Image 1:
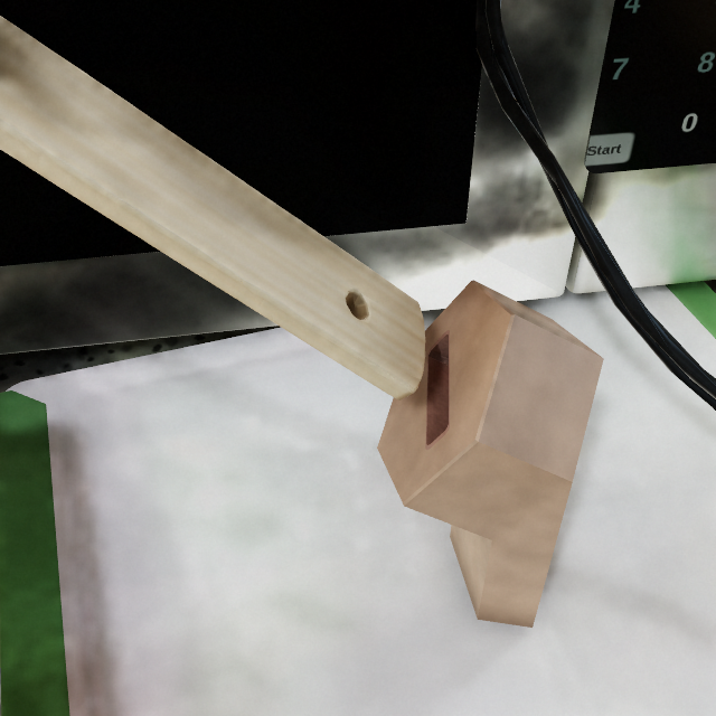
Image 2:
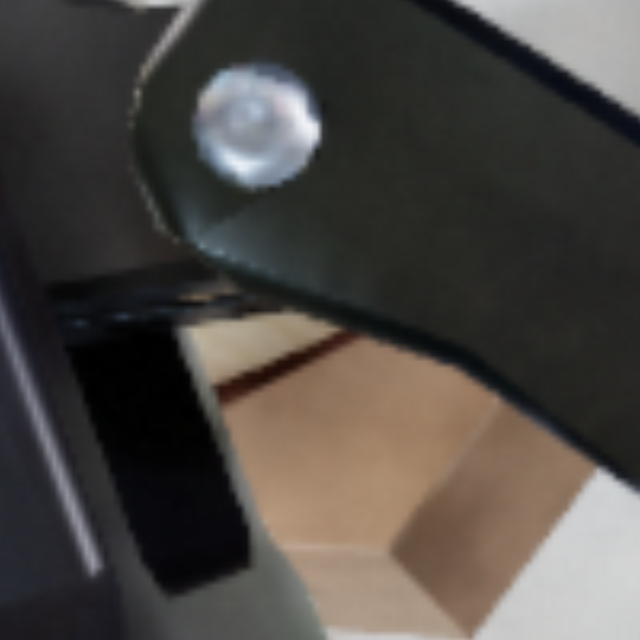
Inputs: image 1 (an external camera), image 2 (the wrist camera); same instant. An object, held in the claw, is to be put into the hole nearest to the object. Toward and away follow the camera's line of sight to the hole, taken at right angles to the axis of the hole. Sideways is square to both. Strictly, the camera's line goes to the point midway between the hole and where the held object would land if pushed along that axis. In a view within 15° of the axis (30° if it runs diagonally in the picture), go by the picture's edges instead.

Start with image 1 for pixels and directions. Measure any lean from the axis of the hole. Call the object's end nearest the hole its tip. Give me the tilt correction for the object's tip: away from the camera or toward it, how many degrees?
Toward the camera, 12°

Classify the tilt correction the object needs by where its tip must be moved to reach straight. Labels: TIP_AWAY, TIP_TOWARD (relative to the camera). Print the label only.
TIP_TOWARD

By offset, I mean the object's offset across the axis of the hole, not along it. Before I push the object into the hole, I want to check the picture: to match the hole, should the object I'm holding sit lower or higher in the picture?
lower

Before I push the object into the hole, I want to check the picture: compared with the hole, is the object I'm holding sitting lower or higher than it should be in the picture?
higher

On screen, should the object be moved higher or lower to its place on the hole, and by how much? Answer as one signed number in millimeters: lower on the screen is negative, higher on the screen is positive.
-5.0 mm

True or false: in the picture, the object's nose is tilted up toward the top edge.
False

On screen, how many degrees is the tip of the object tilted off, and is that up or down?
7°, down

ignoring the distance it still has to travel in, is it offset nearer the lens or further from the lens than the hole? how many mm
nearer the lens, 3.4 mm

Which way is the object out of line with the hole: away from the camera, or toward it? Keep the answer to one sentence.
It is out of line toward the camera.

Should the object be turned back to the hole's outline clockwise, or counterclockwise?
counterclockwise

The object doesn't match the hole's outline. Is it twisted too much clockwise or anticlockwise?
clockwise
